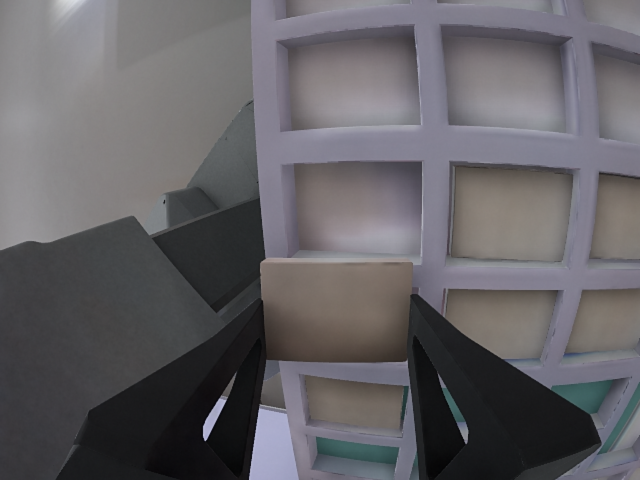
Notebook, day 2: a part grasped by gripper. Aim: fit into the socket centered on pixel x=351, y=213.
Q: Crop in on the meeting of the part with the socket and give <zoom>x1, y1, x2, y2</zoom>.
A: <zoom>200, 80, 570, 450</zoom>
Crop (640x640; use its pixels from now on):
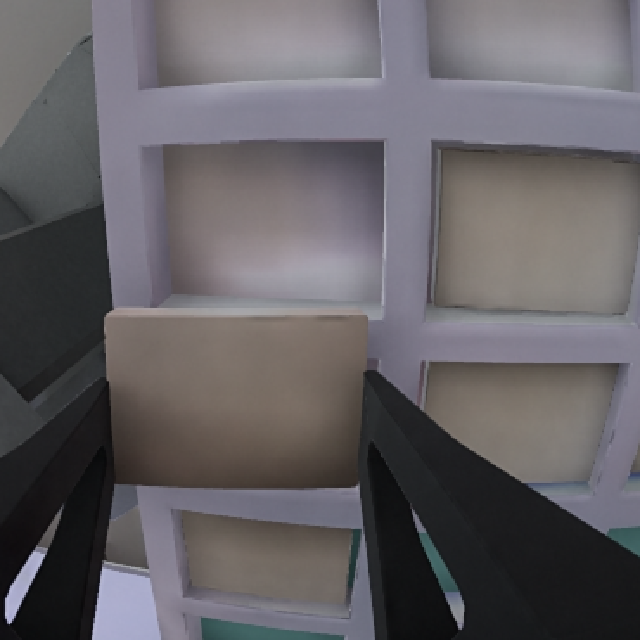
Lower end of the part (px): (236, 392)
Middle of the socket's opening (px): (261, 231)
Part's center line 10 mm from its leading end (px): (235, 407)
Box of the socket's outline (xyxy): [140, 139, 387, 321]
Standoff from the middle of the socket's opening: 17.5 mm
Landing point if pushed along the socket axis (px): (253, 359)
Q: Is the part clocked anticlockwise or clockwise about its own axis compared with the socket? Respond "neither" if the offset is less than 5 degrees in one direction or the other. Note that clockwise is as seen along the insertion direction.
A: neither
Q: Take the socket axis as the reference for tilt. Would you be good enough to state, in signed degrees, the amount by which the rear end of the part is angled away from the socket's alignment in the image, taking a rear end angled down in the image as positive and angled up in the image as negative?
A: -11°
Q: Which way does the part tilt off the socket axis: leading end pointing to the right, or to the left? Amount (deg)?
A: Left, 12 degrees
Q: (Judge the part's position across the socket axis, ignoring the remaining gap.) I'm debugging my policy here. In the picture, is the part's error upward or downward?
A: Downward
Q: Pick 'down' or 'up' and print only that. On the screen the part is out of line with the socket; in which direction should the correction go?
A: up
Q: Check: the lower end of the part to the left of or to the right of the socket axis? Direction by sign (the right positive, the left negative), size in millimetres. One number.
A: -1.1
